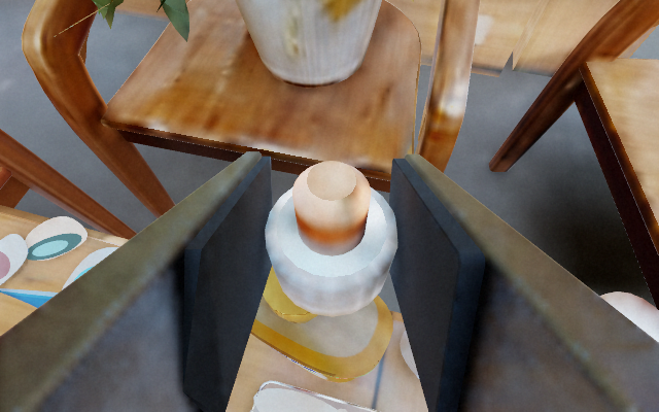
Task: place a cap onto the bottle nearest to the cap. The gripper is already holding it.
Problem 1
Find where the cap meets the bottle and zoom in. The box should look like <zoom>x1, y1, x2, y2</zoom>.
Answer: <zoom>180, 160, 410, 390</zoom>
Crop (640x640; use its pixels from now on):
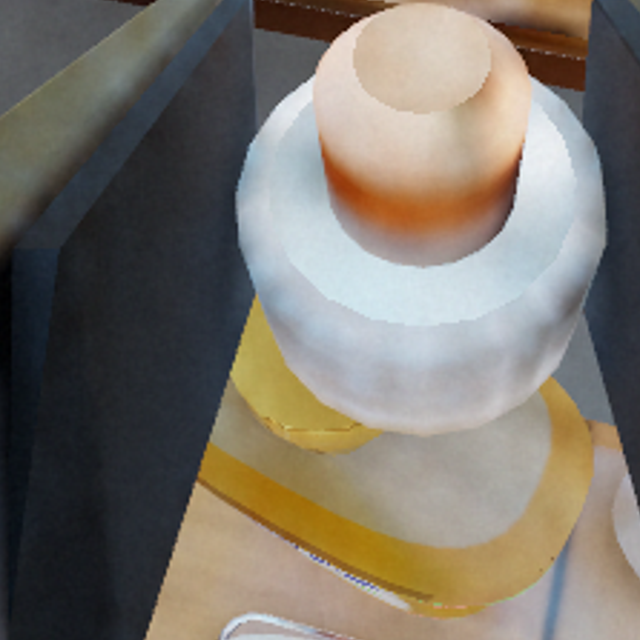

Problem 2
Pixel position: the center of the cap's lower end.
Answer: (422, 276)

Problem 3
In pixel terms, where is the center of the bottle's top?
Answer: (320, 331)

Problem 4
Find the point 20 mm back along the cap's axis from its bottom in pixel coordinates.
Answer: (422, 175)

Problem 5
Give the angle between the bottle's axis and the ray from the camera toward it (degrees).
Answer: 16.6

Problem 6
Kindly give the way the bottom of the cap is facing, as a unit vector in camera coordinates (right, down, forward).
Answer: [0.01, 0.54, 0.84]

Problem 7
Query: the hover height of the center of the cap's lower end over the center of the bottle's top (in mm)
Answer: 32

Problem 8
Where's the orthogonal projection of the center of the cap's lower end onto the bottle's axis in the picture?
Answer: (289, 245)

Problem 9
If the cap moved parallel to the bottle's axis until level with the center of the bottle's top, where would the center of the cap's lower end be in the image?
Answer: (424, 356)

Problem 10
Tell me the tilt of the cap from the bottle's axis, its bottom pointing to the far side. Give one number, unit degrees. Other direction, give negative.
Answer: -5.2

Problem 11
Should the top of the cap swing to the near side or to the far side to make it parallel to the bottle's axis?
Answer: near side

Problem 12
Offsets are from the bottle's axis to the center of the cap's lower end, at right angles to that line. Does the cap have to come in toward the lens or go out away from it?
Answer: out

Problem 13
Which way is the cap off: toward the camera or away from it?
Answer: Toward the camera, 6 mm.

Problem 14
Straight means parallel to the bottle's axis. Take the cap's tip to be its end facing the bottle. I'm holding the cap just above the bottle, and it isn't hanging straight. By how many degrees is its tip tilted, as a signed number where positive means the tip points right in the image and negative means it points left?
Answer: -1.6°

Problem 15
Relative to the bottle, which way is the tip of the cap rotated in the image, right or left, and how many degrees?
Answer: Left, 1.6 degrees
